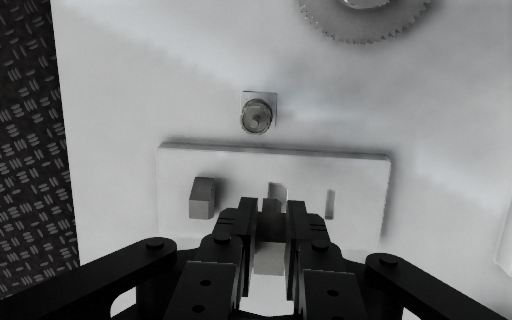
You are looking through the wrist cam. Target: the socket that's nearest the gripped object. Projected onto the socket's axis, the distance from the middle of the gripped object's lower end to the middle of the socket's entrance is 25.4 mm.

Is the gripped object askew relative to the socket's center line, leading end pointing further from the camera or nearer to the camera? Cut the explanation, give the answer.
nearer

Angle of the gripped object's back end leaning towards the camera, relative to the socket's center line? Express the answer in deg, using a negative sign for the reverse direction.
-20.7

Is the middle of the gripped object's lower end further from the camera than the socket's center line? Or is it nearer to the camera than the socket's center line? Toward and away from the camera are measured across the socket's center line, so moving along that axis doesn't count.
nearer

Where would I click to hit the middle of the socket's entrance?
(277, 200)

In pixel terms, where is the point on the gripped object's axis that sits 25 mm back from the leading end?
(269, 257)

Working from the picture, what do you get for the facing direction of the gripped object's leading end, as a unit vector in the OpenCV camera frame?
[0.07, -0.63, 0.78]

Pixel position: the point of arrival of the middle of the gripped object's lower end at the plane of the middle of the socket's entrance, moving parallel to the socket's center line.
(273, 190)

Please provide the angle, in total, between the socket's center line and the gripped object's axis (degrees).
20.7°
